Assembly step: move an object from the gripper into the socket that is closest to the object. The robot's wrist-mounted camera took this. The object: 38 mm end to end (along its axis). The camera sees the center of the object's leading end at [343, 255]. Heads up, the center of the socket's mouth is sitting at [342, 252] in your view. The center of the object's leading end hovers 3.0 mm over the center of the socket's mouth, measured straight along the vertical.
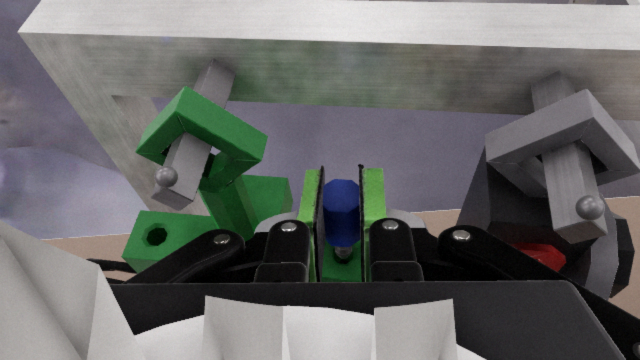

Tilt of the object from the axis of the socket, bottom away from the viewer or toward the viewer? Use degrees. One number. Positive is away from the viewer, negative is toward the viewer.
-9
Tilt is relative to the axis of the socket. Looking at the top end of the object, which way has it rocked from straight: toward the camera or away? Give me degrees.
Away from the camera, 9°
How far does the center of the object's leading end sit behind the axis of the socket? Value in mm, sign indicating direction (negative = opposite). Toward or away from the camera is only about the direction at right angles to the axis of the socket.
-2.8
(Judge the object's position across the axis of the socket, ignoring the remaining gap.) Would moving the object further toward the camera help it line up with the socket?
No
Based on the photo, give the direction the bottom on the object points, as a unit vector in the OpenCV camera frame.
[0.06, 0.68, 0.73]
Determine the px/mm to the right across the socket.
2.4
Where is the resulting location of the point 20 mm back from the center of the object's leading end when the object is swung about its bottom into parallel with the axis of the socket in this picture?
[341, 232]
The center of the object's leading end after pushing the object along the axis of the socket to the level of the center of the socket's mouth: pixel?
[343, 258]
